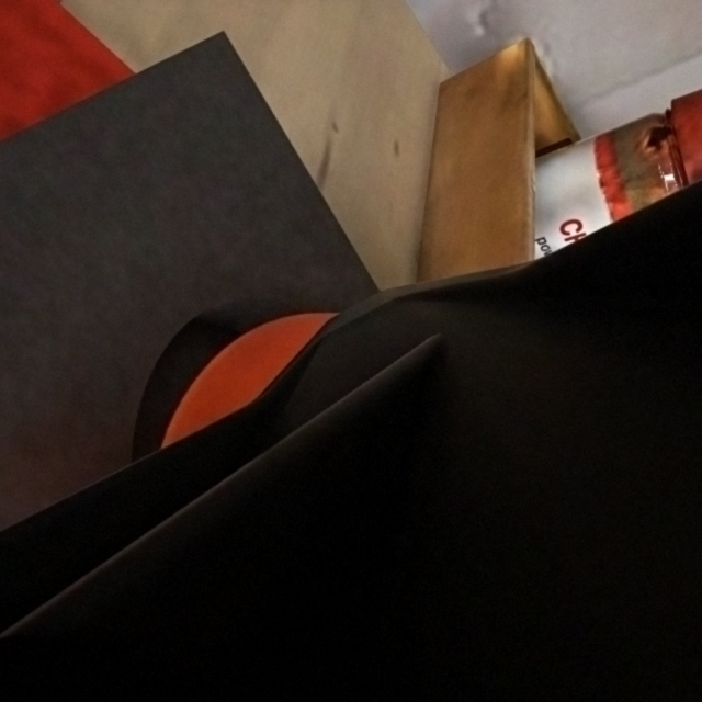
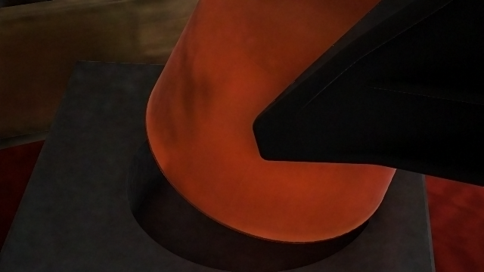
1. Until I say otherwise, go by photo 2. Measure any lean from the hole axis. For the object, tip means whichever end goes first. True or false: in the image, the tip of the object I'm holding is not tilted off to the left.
False
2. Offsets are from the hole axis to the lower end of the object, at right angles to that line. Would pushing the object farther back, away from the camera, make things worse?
Yes
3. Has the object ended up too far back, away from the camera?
Yes
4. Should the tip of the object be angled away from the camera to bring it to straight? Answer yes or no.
no
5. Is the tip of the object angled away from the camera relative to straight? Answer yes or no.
yes
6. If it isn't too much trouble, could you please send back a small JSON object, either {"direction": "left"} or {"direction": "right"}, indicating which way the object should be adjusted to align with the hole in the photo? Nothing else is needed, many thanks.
{"direction": "left"}
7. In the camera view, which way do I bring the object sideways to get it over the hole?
To the left
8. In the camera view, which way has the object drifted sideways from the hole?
To the right
